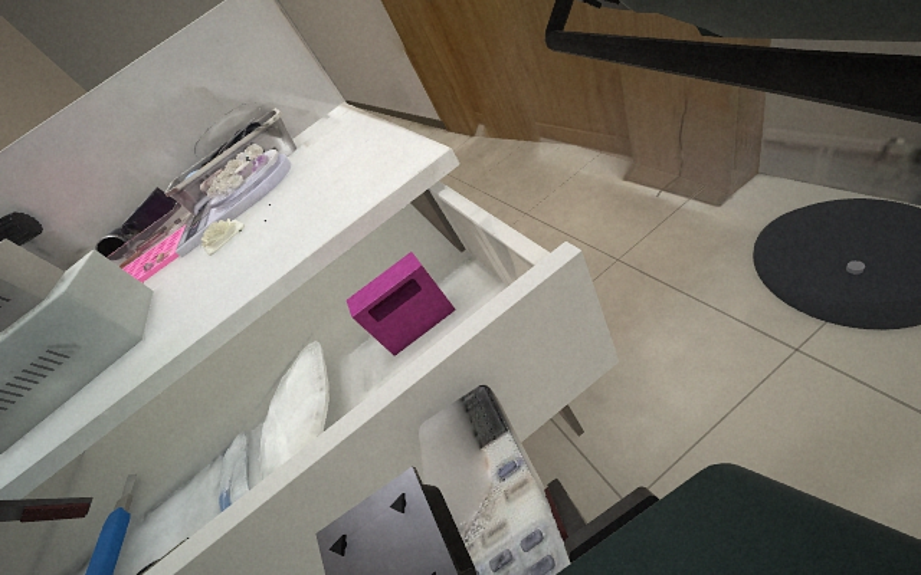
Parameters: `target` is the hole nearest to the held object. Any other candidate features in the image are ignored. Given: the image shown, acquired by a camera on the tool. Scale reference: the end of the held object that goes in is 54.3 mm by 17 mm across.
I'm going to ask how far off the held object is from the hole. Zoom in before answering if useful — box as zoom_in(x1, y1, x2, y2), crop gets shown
zoom_in(250, 65, 760, 575)
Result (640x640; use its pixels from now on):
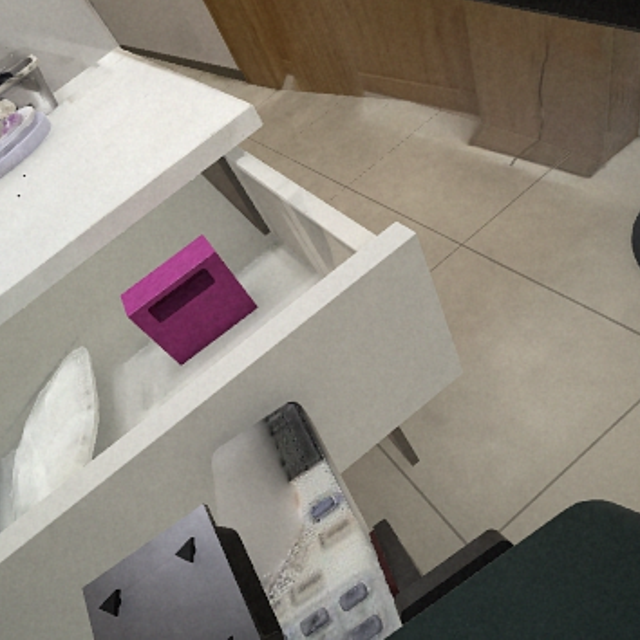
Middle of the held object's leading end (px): (259, 433)

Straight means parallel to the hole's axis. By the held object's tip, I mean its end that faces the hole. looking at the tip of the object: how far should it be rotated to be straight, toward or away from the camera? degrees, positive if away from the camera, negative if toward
-18°

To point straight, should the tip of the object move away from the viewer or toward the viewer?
toward

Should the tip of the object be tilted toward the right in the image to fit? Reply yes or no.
no

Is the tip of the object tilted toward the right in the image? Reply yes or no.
yes

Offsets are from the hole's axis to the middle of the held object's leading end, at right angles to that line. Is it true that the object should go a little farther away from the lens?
Yes

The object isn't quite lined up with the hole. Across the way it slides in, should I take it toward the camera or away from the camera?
away
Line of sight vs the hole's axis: 36°
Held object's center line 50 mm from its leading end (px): (282, 505)
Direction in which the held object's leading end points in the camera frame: [-0.20, -0.29, 0.94]
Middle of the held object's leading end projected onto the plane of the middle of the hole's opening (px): (180, 285)
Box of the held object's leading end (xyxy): [213, 398, 305, 468]
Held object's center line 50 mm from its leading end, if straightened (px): (305, 518)
